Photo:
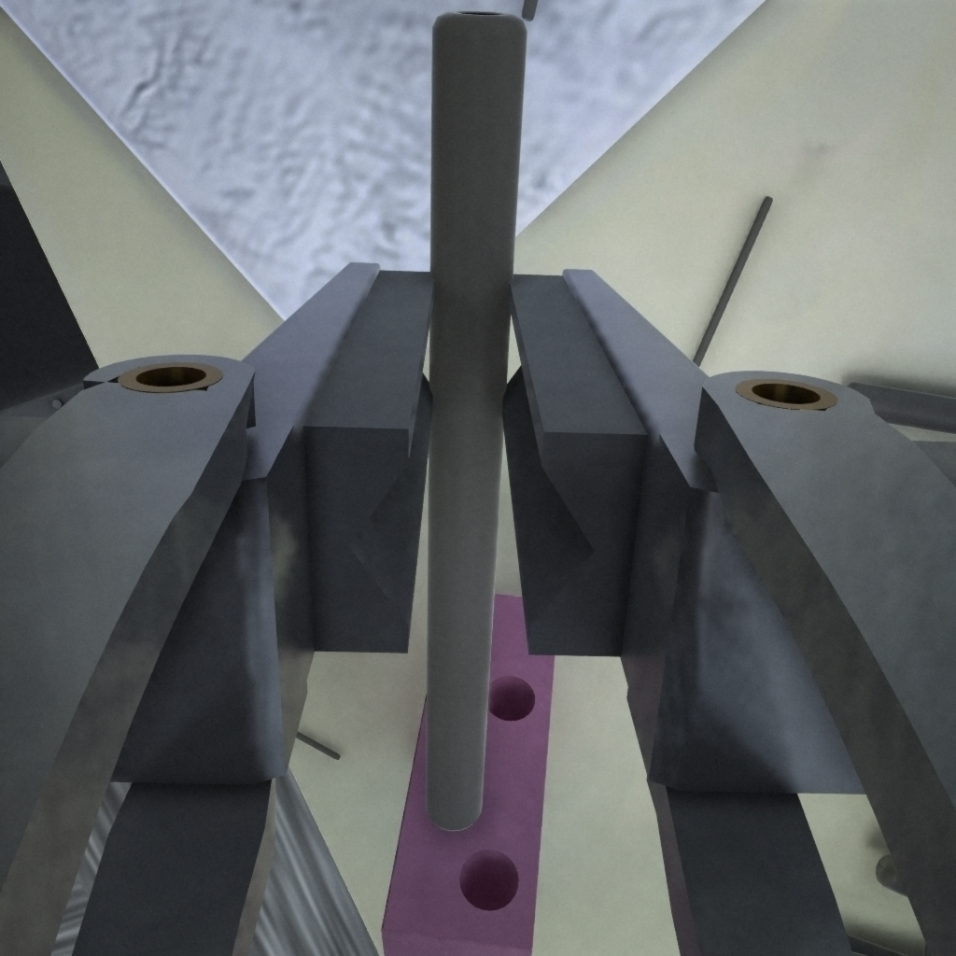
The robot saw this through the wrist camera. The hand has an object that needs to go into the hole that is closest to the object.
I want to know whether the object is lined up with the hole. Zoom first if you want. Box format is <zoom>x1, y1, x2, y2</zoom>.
<zoom>330, 626, 660, 956</zoom>
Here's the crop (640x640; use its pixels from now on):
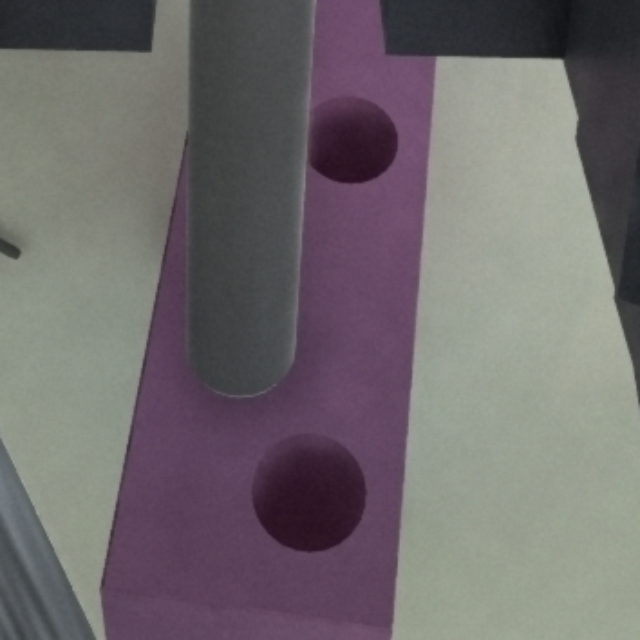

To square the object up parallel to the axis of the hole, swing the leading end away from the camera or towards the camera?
away

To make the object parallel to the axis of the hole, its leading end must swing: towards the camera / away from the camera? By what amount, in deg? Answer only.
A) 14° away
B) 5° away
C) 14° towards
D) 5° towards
A

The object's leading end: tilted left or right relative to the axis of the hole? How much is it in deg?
right, 1°

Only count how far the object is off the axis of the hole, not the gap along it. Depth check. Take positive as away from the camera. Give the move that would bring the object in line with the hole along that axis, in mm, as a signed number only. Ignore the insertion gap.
-3.8

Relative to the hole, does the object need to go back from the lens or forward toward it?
Forward toward the lens, 3.8 mm.
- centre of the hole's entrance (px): (309, 491)
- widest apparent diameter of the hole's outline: 120 px
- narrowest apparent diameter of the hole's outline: 114 px
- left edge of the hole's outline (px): (251, 485)
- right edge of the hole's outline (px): (366, 496)
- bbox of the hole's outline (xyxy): [251, 433, 366, 552]
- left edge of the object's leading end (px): (186, 354)
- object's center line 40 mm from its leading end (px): (250, 59)
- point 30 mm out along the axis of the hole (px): (323, 374)
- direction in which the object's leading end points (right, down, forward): [-0.04, 0.86, 0.52]
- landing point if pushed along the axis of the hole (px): (236, 448)
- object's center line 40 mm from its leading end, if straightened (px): (248, 153)
